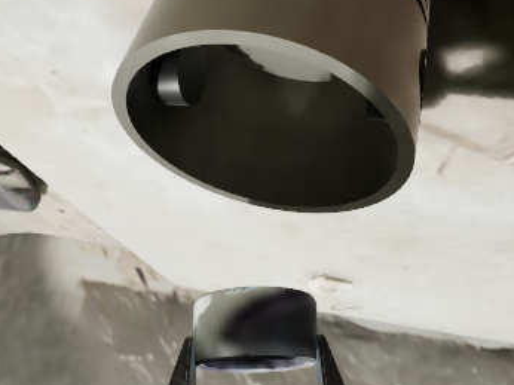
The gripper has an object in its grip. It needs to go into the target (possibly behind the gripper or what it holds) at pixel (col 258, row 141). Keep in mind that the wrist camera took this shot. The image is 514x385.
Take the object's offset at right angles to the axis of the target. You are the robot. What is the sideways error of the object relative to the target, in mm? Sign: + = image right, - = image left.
+8.5 mm
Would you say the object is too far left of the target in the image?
No
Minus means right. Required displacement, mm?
8.5 mm
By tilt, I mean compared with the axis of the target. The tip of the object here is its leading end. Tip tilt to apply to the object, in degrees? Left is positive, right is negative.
-15°
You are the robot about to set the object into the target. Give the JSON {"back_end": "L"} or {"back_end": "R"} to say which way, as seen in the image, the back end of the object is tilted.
{"back_end": "R"}
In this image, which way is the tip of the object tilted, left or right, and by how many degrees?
Left, 15 degrees
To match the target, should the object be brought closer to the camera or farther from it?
Closer
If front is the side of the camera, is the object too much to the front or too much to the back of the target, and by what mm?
Too much to the back, 33.7 mm.
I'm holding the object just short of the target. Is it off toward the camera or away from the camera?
It's off away from the camera.
